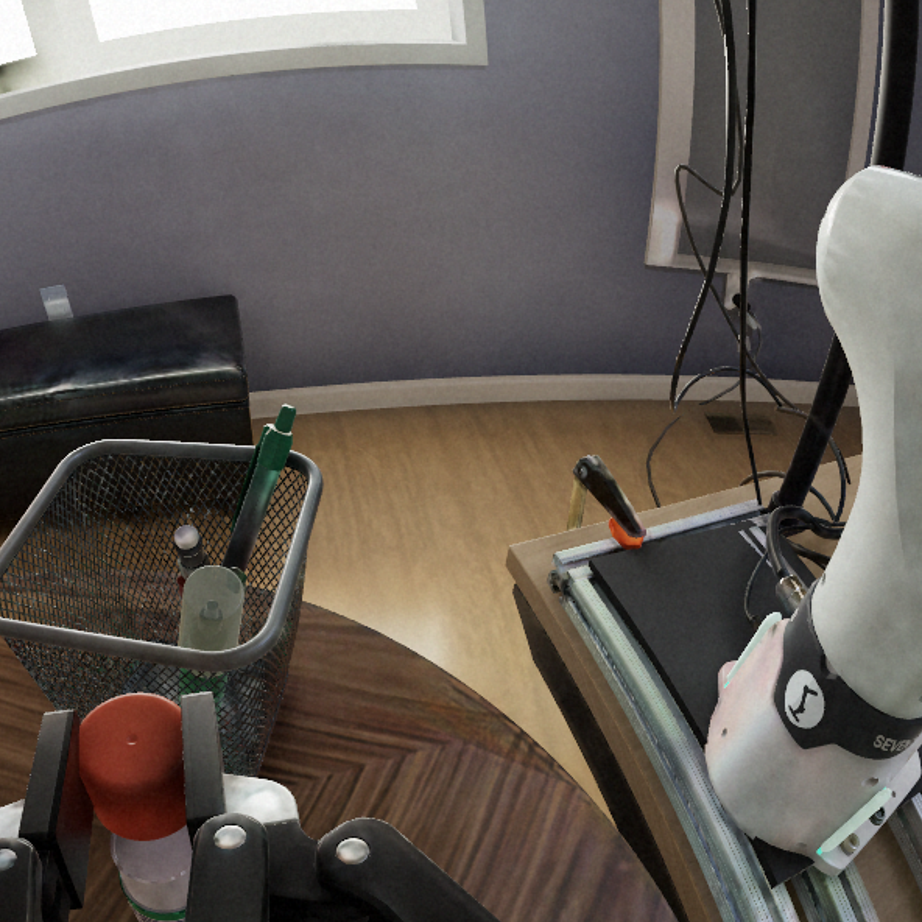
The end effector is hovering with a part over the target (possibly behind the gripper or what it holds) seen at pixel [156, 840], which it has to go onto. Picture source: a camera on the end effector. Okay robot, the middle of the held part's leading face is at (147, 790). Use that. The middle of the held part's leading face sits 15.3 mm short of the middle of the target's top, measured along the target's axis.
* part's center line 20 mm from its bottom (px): (133, 743)
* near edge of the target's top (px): (170, 881)
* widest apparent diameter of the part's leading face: 114 px
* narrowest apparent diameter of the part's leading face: 97 px
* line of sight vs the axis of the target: 26°
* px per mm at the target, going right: 4.1
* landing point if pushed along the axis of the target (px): (157, 819)
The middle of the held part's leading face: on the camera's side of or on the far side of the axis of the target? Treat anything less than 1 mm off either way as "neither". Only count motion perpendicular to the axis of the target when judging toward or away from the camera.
far side
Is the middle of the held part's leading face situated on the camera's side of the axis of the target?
no
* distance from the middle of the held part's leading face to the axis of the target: 5.6 mm
